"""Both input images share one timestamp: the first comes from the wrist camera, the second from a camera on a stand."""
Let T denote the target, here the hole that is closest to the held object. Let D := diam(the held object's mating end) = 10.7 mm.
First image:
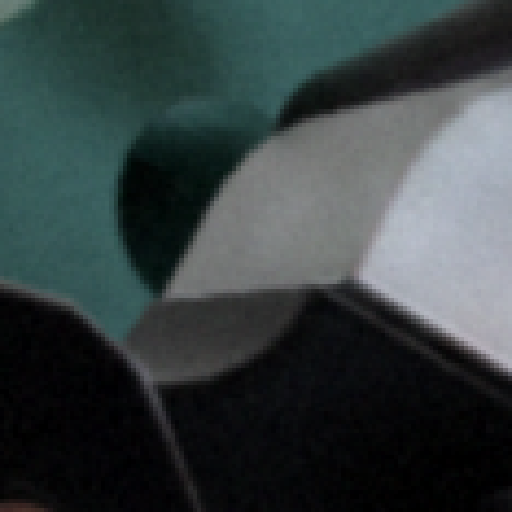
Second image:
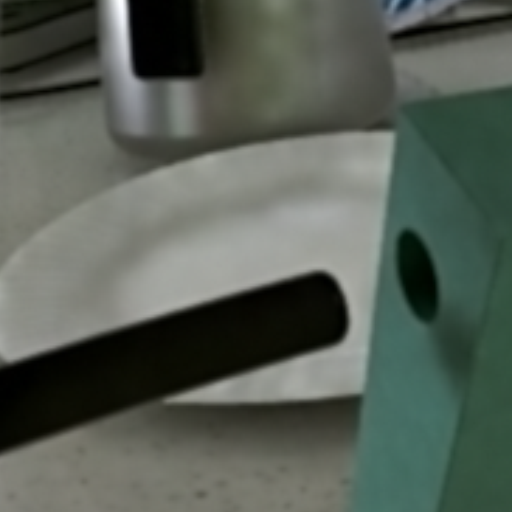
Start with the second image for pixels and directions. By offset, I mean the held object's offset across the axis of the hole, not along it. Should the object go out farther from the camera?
No

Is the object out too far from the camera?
Yes

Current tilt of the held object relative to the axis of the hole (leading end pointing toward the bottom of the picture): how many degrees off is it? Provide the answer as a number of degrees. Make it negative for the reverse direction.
-1

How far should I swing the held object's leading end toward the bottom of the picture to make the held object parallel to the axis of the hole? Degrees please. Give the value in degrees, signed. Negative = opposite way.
1
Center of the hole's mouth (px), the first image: (219, 209)
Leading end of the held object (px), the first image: (341, 165)
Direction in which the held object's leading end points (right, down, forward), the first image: [-0.49, 0.30, 0.82]
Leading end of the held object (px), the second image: (338, 304)
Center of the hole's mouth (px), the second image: (416, 276)
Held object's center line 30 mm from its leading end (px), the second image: (123, 368)
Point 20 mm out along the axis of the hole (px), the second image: (278, 312)
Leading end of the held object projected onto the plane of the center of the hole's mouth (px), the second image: (412, 285)
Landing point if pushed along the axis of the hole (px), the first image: (252, 197)
